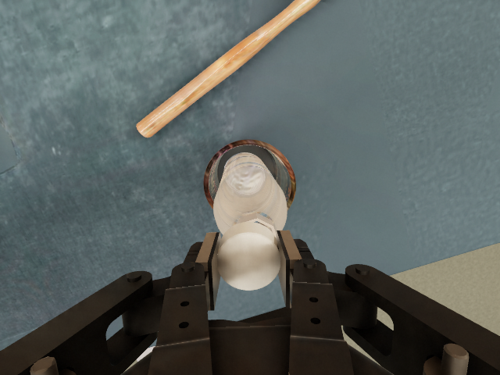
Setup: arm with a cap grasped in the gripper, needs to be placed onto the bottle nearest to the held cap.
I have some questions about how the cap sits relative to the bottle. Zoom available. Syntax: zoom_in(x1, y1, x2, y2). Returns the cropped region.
zoom_in(190, 180, 310, 300)
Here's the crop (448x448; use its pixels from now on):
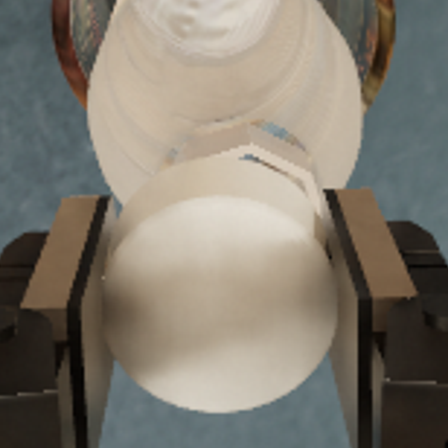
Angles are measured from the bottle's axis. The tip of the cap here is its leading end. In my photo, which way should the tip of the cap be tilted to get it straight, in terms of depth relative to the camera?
Away from the camera
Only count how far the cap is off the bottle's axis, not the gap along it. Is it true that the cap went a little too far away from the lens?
Yes
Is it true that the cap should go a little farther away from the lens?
No
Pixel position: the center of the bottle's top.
(242, 228)
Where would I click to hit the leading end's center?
(218, 259)
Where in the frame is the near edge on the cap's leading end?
(206, 157)
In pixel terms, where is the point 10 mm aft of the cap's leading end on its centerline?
(219, 295)
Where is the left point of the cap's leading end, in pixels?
(109, 271)
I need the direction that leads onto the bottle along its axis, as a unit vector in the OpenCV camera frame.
[-0.04, -0.20, 0.98]
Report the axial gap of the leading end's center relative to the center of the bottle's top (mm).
4.4 mm
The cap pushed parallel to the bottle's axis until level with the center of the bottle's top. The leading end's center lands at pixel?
(217, 247)
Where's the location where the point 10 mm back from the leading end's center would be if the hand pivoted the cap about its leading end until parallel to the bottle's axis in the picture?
(221, 291)
